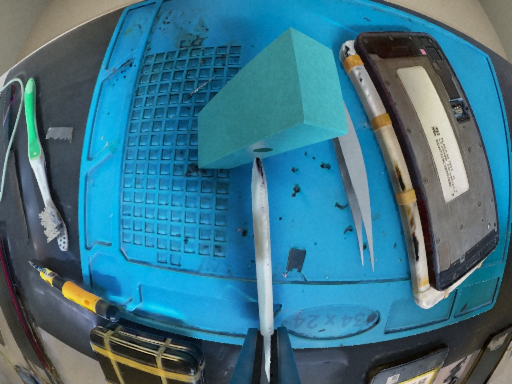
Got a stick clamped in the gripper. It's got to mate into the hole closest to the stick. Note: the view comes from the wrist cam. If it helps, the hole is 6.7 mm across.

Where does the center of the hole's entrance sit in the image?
[262, 150]

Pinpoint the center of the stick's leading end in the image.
[257, 157]

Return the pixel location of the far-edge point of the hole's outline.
[262, 152]

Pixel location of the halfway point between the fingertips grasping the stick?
[268, 347]

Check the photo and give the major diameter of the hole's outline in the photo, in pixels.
20

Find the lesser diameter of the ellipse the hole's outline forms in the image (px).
4

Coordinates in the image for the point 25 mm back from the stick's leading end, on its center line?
[261, 224]

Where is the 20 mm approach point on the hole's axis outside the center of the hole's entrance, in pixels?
[266, 211]

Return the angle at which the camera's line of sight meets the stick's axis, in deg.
87

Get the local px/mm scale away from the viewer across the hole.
0.6

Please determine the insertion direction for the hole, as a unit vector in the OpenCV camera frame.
[-0.06, -1.00, 0.02]

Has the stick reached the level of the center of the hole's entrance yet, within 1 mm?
Yes

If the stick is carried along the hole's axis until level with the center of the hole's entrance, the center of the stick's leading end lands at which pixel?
[257, 155]

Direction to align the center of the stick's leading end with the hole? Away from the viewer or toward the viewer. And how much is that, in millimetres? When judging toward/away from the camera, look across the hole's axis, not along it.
9.1 mm toward

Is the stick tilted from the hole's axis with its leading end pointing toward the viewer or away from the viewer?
Toward

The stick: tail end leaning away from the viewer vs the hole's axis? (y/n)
Yes
